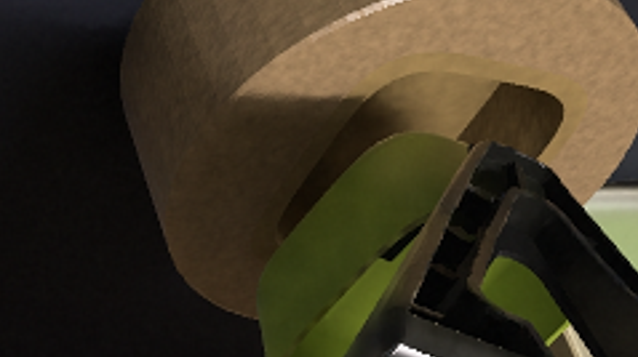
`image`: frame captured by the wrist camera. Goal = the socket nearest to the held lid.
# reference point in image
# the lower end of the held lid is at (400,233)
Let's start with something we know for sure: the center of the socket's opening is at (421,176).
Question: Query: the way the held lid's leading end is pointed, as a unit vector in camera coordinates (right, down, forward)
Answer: [-0.33, -0.67, 0.66]

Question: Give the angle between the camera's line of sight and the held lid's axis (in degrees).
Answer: 48.6°

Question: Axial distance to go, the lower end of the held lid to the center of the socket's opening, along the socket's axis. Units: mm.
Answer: 13 mm

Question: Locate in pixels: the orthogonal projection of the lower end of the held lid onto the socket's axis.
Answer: (449,233)

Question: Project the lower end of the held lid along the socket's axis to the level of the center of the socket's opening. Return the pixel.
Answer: (373,174)

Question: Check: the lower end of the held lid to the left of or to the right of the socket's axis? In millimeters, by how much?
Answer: left, 7 mm

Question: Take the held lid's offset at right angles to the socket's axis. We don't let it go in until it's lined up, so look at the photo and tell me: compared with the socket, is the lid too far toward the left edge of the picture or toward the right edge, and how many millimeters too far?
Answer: Toward the left edge, 7 mm

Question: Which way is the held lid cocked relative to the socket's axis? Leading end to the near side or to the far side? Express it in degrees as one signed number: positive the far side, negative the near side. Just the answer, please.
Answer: 9.6

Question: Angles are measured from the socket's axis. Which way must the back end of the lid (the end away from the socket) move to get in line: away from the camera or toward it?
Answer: Away from the camera

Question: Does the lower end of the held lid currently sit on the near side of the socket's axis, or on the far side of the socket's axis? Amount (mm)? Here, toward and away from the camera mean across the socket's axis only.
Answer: near side, 7 mm

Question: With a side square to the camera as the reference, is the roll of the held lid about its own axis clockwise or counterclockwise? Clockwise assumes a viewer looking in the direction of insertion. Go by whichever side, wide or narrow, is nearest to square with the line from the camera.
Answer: counterclockwise

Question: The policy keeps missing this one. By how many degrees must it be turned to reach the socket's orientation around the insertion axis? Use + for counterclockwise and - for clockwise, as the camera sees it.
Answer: 10.4°
